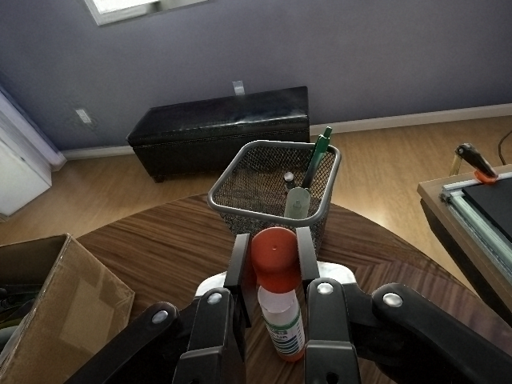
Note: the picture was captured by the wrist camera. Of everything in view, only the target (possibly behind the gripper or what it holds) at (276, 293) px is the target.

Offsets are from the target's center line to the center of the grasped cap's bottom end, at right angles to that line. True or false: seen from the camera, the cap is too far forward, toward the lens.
True
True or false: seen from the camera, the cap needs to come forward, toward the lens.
False
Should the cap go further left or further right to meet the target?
left
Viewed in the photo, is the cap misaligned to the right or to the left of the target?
Right
